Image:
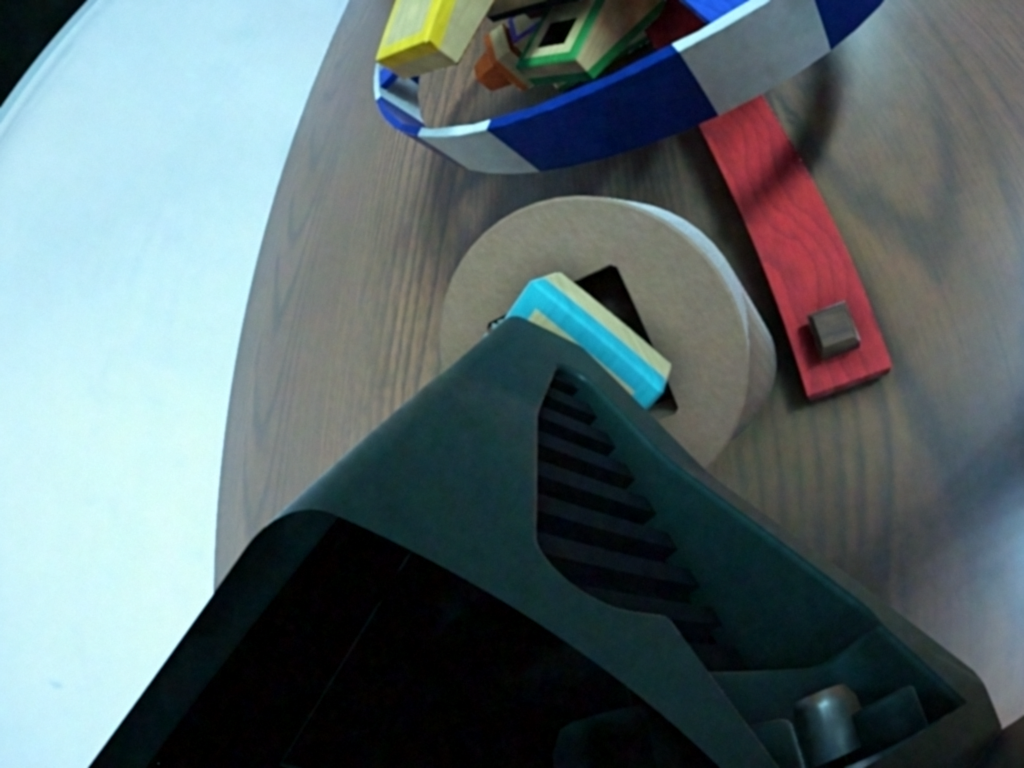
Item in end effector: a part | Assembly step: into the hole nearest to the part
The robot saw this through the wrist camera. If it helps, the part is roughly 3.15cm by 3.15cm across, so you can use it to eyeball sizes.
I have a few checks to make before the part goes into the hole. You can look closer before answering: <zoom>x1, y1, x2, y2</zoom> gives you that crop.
<zoom>420, 210, 760, 550</zoom>
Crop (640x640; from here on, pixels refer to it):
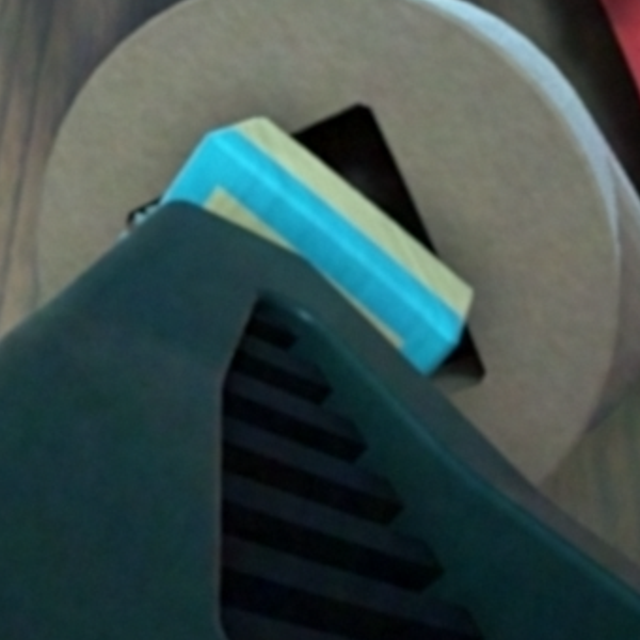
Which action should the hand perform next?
Turn the part 26.8 deg clockwise, as seen from its tail end. Then slide it straight in.
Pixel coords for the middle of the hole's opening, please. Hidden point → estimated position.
(298, 294)
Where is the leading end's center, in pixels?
(288, 301)
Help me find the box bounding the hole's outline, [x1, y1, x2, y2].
[121, 97, 490, 461]
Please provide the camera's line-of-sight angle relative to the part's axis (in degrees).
24.3 deg
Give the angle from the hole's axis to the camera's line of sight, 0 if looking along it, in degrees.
24.5 deg
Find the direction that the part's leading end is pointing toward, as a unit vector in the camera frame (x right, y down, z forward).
[0.40, -0.31, 0.86]
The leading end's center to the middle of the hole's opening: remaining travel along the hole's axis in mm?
3.6 mm
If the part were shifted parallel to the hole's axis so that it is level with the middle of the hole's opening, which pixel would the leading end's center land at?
(298, 293)
